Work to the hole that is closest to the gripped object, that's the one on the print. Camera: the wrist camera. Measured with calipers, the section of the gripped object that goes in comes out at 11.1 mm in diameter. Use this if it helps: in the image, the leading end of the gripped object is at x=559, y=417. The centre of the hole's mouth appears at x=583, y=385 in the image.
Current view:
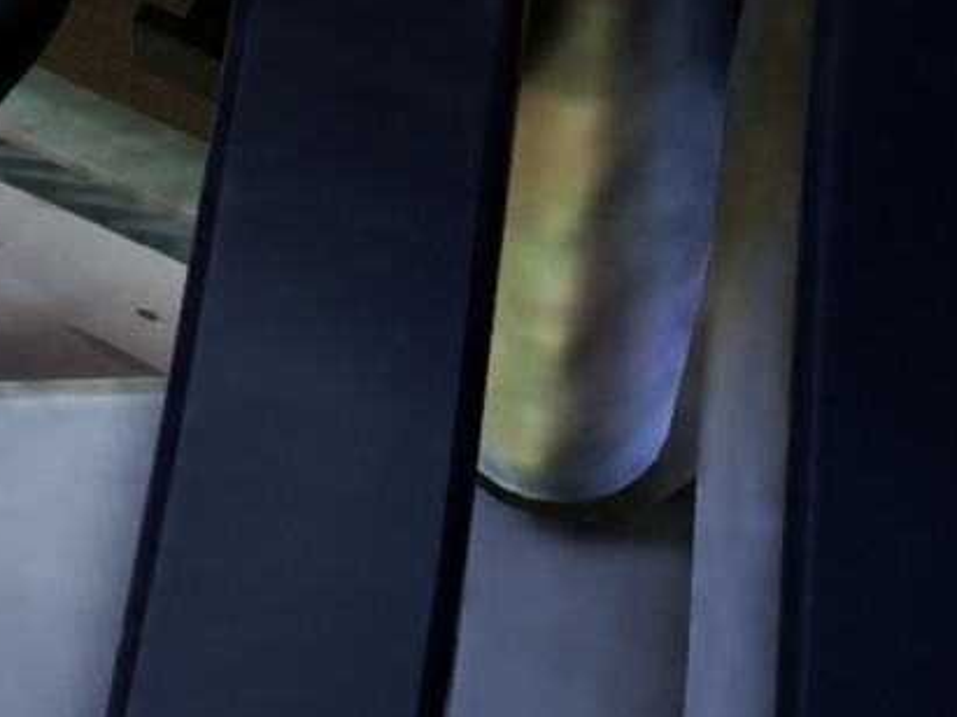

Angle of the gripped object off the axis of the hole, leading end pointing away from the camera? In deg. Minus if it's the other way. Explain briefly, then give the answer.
If it were straight, the gripped object would be seen about 29° from end-on
It's seen about 32° from end-on
Its rear end leans 32 - 29 = 3° away from the camera, so its leading end points toward the camera
Answer: -3
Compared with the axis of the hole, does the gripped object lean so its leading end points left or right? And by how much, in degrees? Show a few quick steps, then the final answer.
Leading end at x=559, y=417
20 mm back along its center line: x=596, y=174
If it were straight, that would be at x=540, y=191
The difference has a component of 57.6 px right
At about 23.49 px/mm, that's 57.6 / 23.49 = 2.5 mm
Its rear end leans asin(2.5 / 20) = 7° that way, so its leading end points left
Answer: Left, 7°
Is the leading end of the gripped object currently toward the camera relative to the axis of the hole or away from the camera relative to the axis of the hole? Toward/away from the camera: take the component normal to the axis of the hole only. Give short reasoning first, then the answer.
Leading end at x=559, y=417, hole at x=583, y=385
Gap along the axis ≈ 3.2 mm
Pushed straight in, it lands at x=561, y=446
Its miss has a component of 58.8 px toward the camera
Scale that way ≈ 16.6 px/mm
Offset = 58.8 / 16.6 = 3.5 mm
Answer: Toward
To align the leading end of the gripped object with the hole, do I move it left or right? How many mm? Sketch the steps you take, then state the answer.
Leading end at x=559, y=417, hole at x=583, y=385
Gap along the axis ≈ 3.2 mm
Pushed straight in, it lands at x=561, y=446
Its miss has a component of 25.9 px left
Scale that way ≈ 18.95 px/mm
Offset = 25.9 / 18.95 = 1.4 mm
Answer: Right, 1.4 mm
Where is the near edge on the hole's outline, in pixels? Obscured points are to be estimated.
x=594, y=521
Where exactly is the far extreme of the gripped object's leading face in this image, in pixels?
x=552, y=326
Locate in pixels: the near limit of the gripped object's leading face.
x=566, y=514
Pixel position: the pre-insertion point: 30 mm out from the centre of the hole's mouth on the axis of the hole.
x=561, y=21
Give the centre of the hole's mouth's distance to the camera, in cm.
10.4 cm
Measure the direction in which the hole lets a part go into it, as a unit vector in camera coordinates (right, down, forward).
[-0.04, 0.56, 0.83]
